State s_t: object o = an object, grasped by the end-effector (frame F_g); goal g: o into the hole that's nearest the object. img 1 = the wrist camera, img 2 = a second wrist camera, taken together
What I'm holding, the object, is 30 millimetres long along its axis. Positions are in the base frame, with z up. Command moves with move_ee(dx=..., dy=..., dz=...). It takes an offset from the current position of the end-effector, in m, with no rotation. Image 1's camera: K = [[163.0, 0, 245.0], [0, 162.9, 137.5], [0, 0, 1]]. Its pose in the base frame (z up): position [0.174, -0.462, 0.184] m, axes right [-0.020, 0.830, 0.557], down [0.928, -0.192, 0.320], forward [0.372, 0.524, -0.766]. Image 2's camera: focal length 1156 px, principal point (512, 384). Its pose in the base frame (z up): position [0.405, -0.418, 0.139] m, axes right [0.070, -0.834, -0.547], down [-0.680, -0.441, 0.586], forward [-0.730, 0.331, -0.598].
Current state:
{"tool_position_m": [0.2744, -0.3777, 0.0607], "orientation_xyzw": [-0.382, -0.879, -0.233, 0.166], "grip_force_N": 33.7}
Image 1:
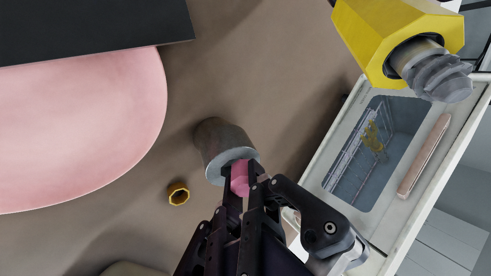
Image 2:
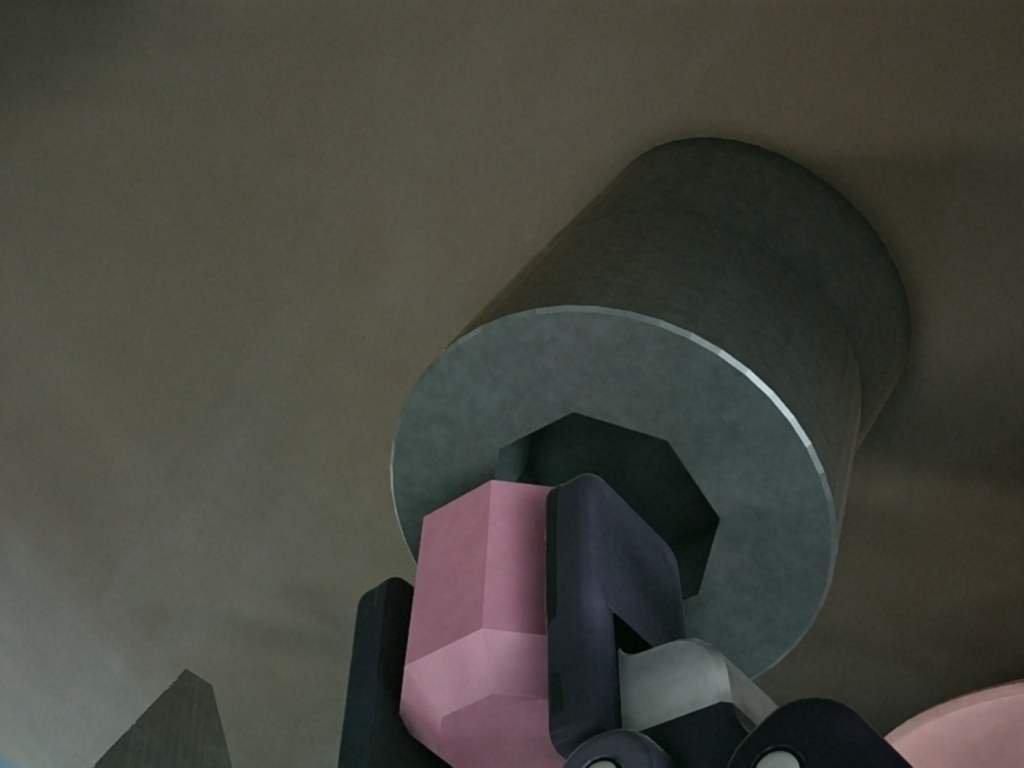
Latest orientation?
[-0.382, -0.879, -0.233, 0.166]
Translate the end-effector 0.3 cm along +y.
move_ee(dx=0.0000, dy=0.0030, dz=0.0000)
